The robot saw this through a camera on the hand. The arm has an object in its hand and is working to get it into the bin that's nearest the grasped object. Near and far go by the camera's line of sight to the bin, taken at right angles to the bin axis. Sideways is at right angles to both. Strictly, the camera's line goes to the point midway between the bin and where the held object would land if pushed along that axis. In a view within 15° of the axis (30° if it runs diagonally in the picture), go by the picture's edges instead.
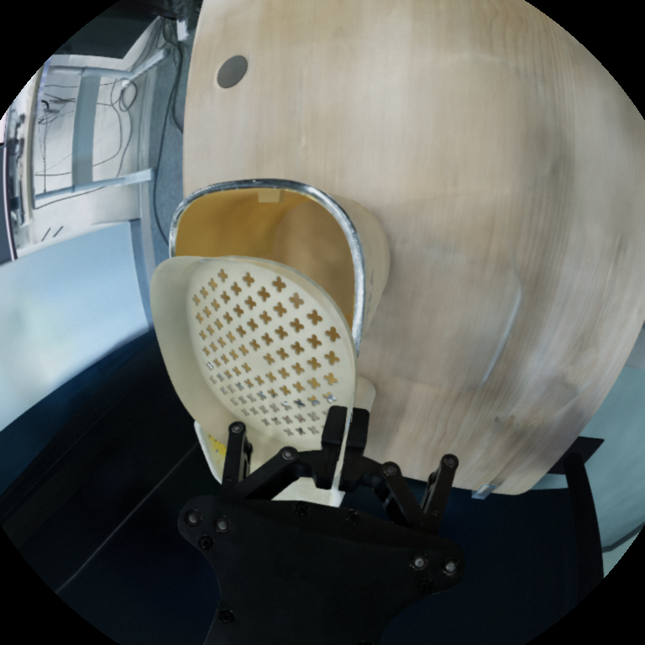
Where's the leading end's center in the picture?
[258, 362]
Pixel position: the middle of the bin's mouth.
[244, 305]
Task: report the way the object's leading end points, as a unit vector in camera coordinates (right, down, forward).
[0.43, -0.39, 0.81]
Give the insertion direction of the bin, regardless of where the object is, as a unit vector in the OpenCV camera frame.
[0.38, -0.42, 0.83]
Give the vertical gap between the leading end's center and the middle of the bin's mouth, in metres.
0.0131
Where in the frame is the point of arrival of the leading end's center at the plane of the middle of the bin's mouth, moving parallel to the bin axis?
[270, 351]
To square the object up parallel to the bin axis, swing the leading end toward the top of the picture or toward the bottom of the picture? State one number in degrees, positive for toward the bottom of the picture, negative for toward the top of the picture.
-3
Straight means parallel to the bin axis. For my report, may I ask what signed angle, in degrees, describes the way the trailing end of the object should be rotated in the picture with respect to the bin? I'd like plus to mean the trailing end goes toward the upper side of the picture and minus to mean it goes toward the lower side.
-3°
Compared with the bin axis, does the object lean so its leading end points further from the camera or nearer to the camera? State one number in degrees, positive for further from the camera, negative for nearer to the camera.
-2
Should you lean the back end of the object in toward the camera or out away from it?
toward
